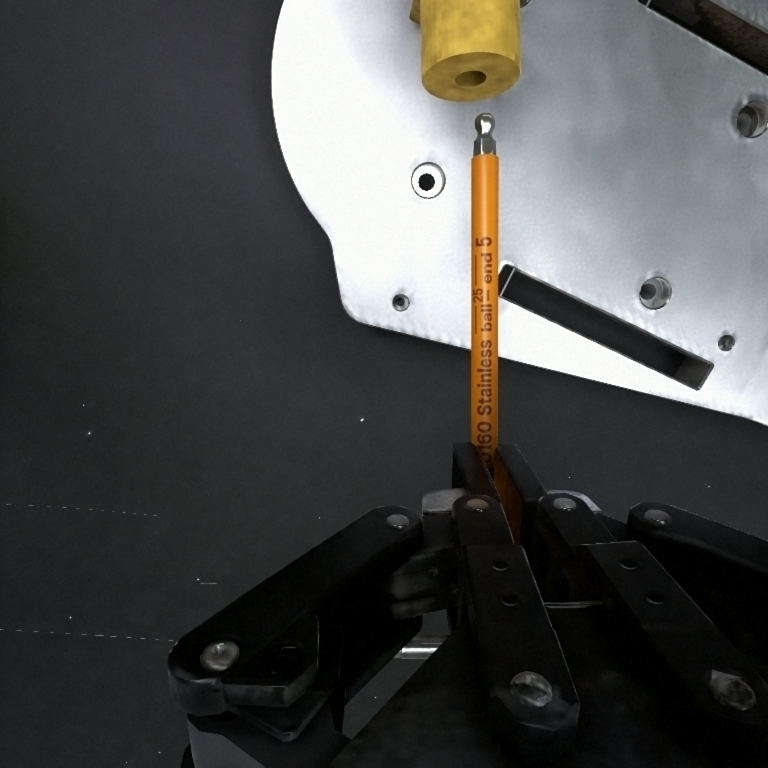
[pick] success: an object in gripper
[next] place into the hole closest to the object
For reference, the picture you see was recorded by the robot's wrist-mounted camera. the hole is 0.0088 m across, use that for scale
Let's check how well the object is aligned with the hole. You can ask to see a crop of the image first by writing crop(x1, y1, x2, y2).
crop(380, 40, 560, 220)
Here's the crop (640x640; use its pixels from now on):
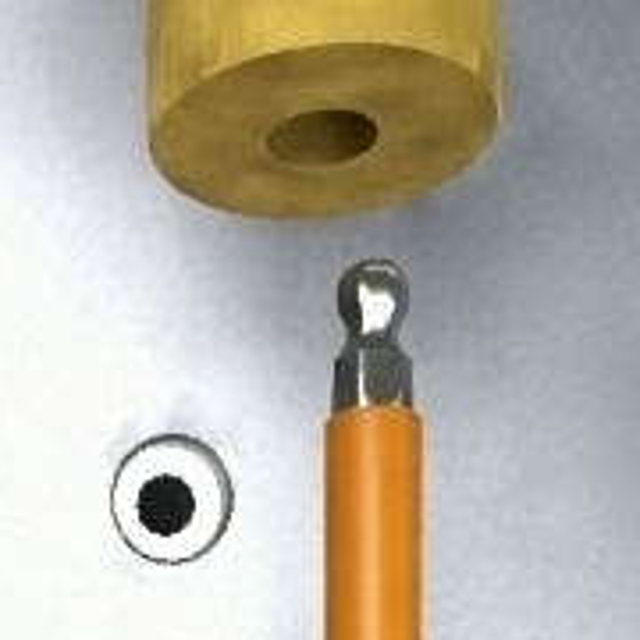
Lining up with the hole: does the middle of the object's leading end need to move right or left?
left
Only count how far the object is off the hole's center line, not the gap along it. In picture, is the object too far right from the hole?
Yes
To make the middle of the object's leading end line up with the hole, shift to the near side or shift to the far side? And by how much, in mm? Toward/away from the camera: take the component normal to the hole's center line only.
far side, 0.1 mm
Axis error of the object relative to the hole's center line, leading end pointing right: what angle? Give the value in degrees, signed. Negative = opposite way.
1
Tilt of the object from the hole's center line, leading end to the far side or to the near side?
near side
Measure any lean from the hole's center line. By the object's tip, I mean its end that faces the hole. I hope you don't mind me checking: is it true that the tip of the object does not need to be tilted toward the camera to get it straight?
Yes
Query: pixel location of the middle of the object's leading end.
[373, 266]
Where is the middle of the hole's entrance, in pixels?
[322, 138]
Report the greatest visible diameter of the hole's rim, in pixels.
112 px
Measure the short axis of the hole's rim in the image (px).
55 px
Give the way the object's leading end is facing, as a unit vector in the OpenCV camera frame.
[-0.01, -1.00, -0.08]
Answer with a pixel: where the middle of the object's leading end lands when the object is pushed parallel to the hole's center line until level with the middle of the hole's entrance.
[370, 133]
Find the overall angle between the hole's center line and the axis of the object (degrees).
4°
